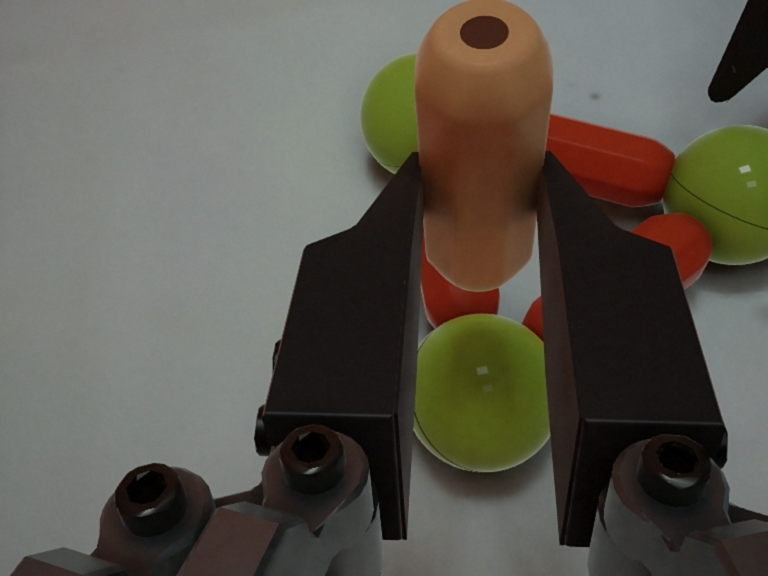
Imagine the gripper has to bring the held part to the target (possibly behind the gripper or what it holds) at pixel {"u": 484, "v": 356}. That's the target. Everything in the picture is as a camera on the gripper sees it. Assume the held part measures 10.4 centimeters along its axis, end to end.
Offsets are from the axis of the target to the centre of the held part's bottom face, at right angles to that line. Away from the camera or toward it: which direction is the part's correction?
Toward the camera.
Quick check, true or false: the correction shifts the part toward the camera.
True
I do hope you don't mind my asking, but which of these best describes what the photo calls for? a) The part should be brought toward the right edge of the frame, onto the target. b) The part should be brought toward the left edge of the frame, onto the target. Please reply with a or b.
a
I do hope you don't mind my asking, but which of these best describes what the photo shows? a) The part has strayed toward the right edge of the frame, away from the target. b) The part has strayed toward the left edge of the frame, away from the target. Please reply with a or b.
b
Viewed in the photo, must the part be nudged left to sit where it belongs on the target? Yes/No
No
